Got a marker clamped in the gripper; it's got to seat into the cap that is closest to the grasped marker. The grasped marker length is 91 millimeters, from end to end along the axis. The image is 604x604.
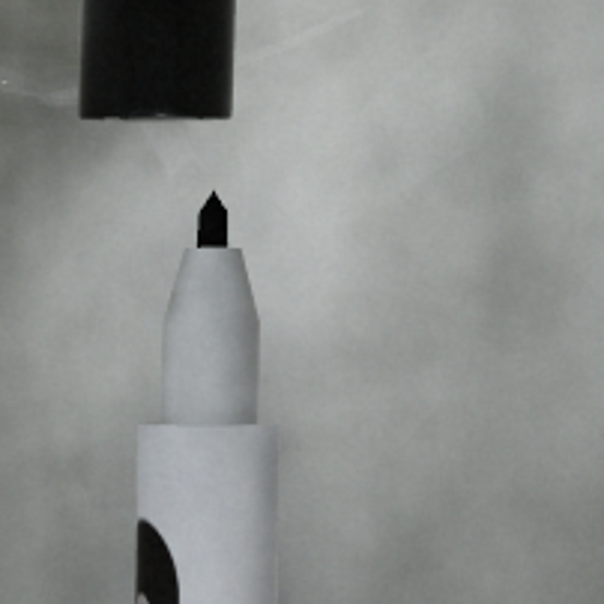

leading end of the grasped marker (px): x=213, y=189
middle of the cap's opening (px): x=155, y=119
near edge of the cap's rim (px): x=154, y=118
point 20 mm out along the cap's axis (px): x=147, y=426
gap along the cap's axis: 4.5 mm
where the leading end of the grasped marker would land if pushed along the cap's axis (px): x=215, y=121
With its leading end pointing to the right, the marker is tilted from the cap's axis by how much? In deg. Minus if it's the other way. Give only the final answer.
-1
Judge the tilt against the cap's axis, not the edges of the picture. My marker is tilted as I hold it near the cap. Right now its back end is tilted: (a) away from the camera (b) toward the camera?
b
